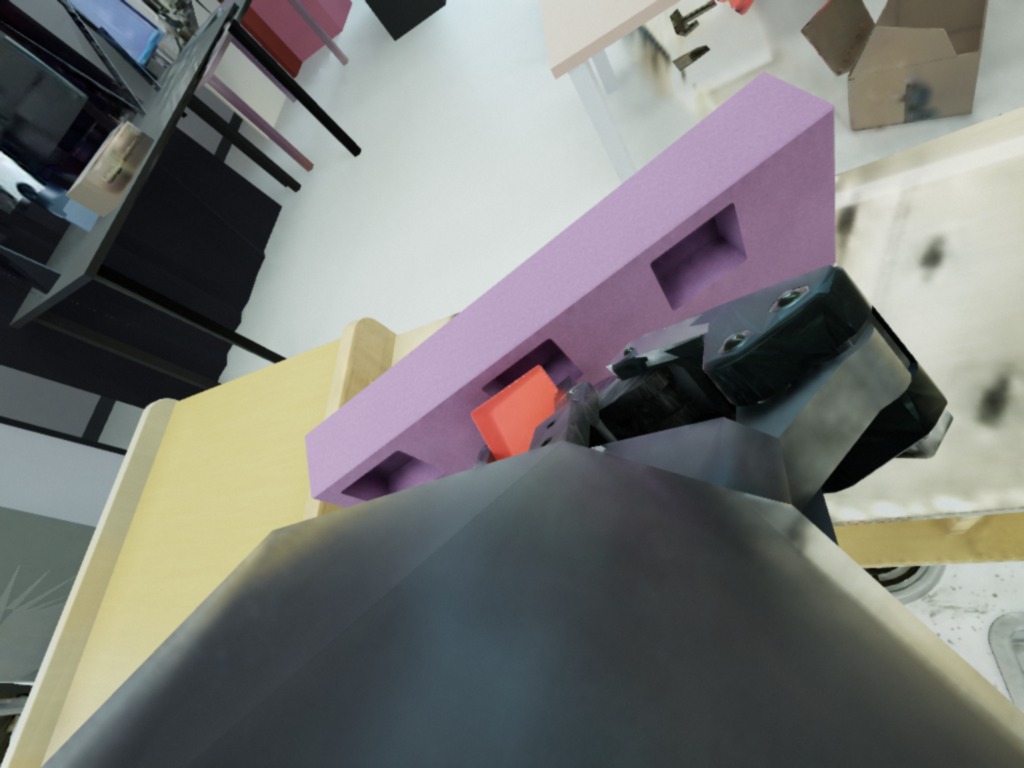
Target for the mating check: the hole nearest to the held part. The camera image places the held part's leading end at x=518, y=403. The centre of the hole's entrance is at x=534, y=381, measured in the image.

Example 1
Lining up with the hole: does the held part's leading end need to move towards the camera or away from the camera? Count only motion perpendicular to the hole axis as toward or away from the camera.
away
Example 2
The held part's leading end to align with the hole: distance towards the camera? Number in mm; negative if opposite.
-4.1
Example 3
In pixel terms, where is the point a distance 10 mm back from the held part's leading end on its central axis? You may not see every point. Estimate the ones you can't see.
x=531, y=424
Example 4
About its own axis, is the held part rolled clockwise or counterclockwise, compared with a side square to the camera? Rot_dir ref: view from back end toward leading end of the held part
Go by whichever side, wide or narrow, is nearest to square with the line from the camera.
counterclockwise
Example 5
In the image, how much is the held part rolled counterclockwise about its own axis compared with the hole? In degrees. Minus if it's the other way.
-8
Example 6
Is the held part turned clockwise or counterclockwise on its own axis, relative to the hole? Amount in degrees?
clockwise, 8°
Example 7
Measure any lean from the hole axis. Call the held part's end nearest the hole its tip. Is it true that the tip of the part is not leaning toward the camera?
No
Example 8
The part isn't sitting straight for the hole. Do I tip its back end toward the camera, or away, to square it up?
Toward
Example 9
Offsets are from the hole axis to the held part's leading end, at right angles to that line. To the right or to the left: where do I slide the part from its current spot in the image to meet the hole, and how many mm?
To the right, 9.4 mm
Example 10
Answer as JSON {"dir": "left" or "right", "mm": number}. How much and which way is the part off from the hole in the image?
{"dir": "left", "mm": 9.4}
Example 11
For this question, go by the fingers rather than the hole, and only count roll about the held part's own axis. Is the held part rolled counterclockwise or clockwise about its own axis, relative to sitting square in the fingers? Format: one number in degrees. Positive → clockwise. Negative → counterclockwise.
8
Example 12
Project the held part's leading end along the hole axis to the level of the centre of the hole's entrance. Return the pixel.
x=509, y=386
